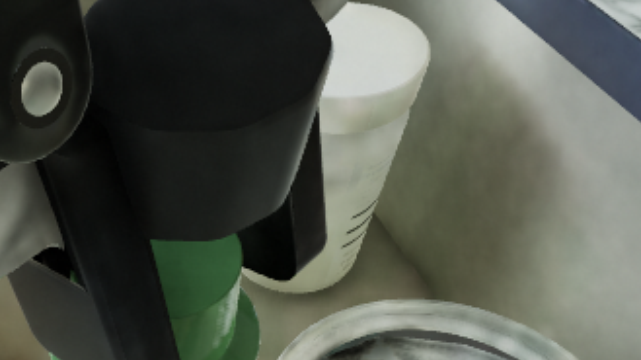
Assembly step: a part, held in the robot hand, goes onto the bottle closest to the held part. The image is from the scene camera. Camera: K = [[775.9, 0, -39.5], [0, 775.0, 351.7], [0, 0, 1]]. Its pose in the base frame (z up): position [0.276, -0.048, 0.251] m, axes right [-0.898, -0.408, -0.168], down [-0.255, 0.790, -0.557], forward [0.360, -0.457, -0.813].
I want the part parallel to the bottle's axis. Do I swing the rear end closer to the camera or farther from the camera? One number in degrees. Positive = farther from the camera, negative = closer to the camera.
3.8
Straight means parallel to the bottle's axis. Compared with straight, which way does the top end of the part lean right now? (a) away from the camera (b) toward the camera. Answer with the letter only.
b
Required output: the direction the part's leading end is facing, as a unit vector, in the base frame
[0.04, -0.06, -1.00]
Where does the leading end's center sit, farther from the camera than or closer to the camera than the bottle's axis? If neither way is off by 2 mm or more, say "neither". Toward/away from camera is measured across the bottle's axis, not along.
neither
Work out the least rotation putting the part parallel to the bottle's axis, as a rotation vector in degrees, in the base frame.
[3, 2, 0]
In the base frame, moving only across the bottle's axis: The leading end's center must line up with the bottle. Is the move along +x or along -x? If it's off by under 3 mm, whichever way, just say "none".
none
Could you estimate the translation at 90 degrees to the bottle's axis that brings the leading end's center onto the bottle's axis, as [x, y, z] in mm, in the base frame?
[2.0, 1.1, 0.0]
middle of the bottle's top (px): (154, 253)
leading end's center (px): (181, 159)
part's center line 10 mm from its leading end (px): (190, 83)
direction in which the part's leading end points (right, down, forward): [0.16, 0.50, 0.85]
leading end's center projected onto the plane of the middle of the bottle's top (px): (173, 250)
